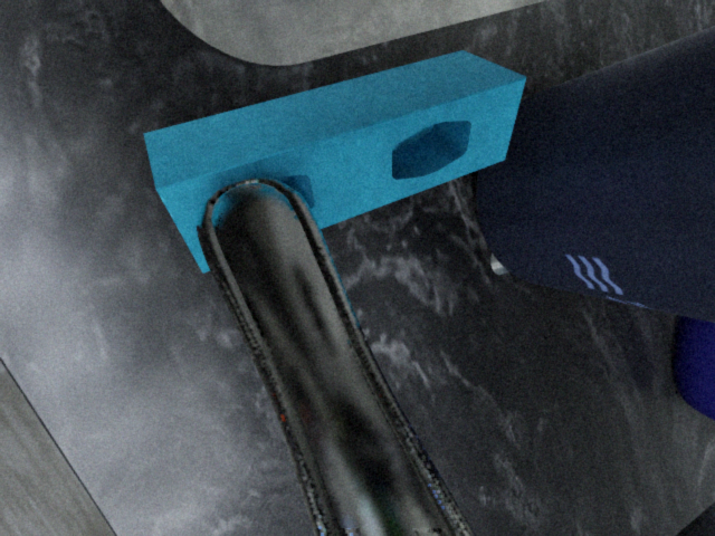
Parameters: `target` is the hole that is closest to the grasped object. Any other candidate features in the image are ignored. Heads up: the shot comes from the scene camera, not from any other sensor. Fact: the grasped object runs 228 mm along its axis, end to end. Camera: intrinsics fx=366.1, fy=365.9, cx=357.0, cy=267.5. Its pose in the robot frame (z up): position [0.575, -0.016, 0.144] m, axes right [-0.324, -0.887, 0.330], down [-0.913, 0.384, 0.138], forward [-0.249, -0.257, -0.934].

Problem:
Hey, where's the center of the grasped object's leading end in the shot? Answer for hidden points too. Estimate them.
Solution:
(242, 194)

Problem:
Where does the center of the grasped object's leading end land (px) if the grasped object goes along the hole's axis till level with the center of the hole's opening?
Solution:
(239, 188)

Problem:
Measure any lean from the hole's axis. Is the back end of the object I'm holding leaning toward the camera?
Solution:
Yes.

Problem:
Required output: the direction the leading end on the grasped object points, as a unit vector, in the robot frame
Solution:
[0.39, -0.04, -0.92]

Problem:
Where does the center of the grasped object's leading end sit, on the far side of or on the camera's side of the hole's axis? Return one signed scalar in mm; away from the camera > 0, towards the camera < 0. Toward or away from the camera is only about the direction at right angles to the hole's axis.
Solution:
-7.8

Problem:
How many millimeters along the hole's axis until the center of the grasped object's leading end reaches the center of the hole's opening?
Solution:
2.7 mm

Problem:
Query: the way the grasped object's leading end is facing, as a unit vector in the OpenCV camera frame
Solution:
[-0.39, -0.49, 0.78]

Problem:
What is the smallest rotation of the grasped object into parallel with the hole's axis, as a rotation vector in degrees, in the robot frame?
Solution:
[2, -12, 1]

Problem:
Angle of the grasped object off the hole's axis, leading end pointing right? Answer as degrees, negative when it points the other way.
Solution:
1

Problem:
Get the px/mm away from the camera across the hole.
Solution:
3.4

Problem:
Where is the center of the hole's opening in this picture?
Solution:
(263, 208)

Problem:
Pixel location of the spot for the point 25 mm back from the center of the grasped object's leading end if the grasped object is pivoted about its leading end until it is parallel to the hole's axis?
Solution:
(278, 264)
